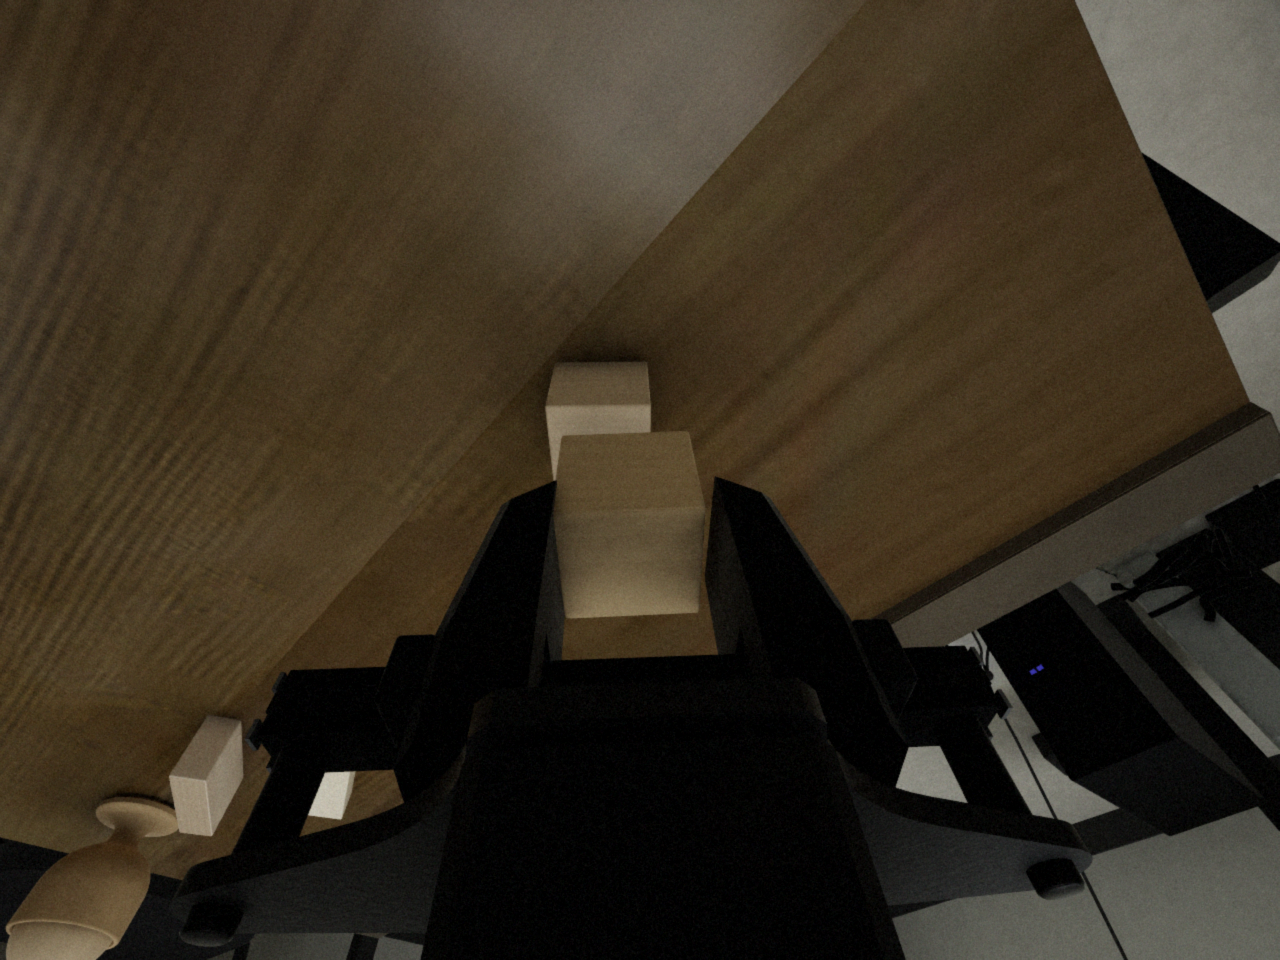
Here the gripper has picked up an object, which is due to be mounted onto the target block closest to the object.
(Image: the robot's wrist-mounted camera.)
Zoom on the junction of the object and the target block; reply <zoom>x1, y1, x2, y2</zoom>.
<zoom>420, 310, 750, 640</zoom>
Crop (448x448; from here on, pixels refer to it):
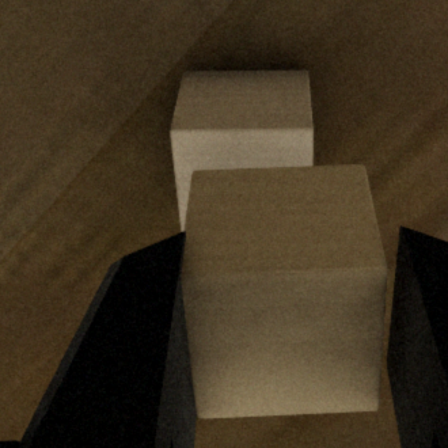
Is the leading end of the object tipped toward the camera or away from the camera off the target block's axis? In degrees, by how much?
Away, 1°
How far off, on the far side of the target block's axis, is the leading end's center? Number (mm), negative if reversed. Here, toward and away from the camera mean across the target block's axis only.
-7.9
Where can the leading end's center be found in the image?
(281, 235)
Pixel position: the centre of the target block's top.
(244, 190)
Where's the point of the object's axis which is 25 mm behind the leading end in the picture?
(285, 336)
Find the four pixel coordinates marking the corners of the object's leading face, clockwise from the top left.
(191, 168), (364, 162), (360, 294), (206, 301)
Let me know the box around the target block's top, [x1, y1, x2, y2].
[168, 128, 314, 246]
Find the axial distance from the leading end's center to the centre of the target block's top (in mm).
26.0 mm
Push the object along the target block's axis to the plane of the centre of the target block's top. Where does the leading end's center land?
(280, 158)
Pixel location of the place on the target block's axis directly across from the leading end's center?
(239, 270)
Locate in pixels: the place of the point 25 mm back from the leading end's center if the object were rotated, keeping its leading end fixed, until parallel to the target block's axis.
(282, 337)
